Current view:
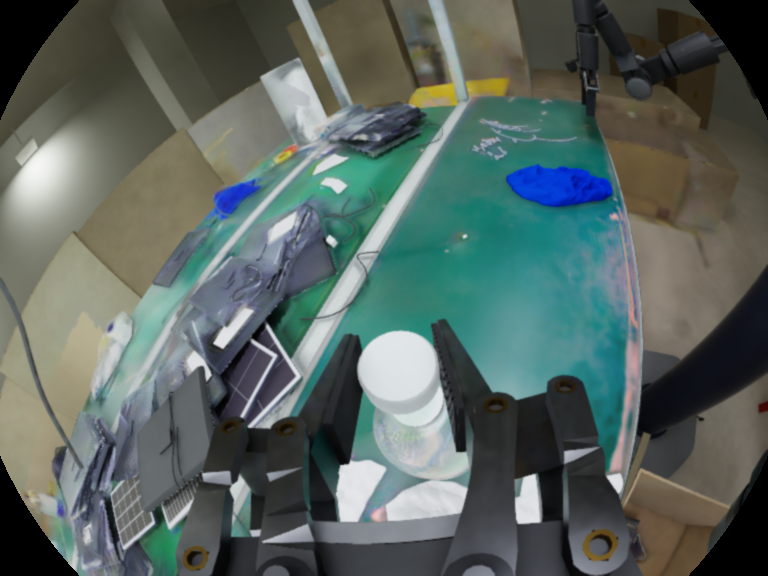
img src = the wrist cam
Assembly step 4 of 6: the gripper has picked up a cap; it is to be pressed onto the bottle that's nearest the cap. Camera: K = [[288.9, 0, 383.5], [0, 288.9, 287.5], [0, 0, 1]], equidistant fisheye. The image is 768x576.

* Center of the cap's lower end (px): (401, 378)
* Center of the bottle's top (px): (415, 400)
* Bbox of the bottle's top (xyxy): [389, 374, 443, 426]
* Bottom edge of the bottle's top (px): (417, 426)
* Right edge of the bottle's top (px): (443, 396)
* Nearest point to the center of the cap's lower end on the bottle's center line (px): (403, 384)
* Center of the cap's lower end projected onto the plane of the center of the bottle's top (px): (414, 395)
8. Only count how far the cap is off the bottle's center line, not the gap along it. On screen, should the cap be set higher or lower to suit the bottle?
lower
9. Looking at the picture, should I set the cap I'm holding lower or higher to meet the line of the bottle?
lower
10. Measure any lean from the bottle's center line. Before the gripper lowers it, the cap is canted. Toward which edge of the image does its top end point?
Right
